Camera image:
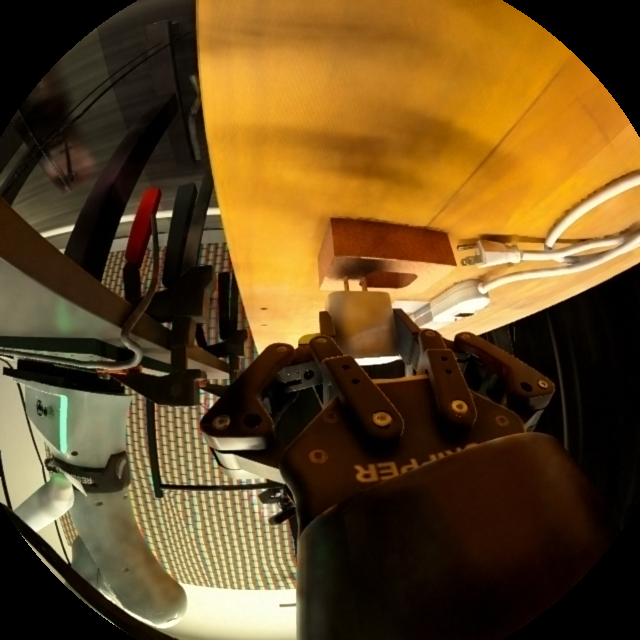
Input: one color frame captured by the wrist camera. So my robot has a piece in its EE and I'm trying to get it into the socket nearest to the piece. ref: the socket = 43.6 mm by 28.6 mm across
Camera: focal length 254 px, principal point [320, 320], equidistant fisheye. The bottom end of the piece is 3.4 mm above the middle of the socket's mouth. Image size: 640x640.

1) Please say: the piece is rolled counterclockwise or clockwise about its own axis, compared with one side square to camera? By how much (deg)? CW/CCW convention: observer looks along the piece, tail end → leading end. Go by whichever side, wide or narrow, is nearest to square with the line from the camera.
21° clockwise

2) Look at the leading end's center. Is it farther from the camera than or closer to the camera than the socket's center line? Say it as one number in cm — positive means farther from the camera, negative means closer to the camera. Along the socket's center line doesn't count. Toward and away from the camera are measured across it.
-2.15

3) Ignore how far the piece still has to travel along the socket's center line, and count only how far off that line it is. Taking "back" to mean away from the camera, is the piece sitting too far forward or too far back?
too far forward

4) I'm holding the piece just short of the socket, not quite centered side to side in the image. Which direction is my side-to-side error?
Leftward.

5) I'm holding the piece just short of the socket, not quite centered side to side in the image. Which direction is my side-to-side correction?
Rightward.

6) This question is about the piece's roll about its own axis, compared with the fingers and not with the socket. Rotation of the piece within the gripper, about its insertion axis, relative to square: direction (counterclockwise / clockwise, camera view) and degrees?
clockwise, 10°

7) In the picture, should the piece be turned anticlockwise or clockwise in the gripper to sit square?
anticlockwise
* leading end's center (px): [354, 277]
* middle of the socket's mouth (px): [388, 280]
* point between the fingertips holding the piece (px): [360, 322]
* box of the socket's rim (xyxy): [358, 271, 417, 288]
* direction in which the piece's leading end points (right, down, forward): [-0.07, -0.95, 0.30]
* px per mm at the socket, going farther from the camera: 0.5
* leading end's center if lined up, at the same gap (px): [389, 284]
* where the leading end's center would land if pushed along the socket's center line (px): [353, 273]
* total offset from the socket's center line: 3.23 cm
